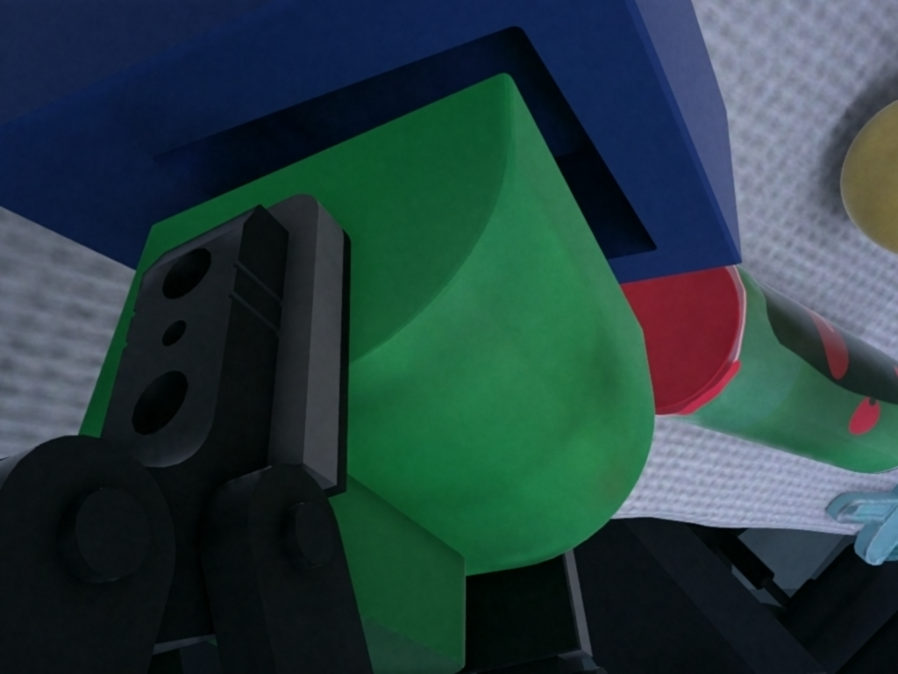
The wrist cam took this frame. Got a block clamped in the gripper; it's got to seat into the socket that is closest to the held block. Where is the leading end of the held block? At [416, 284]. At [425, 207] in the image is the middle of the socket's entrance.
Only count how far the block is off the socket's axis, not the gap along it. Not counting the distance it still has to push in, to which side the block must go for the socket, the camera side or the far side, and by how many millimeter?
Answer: To the camera side, 3.6 mm.

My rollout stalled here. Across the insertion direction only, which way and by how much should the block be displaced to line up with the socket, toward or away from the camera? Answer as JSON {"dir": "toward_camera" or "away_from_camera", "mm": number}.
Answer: {"dir": "toward_camera", "mm": 3.6}

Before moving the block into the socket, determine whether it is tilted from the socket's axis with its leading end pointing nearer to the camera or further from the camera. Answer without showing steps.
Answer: further

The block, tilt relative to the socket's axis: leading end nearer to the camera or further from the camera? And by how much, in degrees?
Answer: further, 16°

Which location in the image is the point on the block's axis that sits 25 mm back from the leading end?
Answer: [408, 410]

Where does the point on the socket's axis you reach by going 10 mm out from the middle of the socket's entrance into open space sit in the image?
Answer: [422, 259]

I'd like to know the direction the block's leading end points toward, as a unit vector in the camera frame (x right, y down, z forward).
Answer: [0.02, -0.81, 0.59]

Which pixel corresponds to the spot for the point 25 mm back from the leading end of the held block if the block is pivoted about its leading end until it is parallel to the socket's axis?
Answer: [406, 427]

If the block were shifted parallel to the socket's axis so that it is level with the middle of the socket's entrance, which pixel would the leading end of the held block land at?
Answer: [420, 217]
